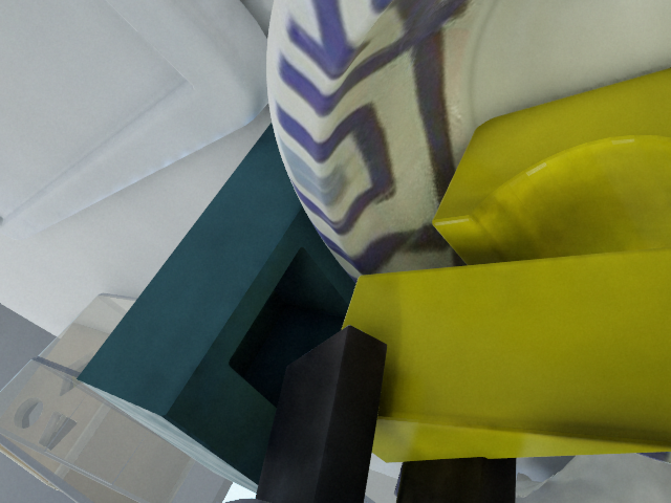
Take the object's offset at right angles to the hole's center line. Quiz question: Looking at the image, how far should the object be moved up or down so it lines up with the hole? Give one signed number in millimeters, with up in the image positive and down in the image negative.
+3.2 mm

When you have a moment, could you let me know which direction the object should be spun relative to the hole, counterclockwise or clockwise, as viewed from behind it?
Clockwise

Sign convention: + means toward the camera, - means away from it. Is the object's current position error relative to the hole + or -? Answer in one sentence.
The error is +.

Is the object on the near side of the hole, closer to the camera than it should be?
Yes

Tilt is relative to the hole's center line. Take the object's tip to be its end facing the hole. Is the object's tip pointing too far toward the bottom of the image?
Yes

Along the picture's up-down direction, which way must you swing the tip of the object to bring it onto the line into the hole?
Upward

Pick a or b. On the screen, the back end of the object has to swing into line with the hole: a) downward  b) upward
a
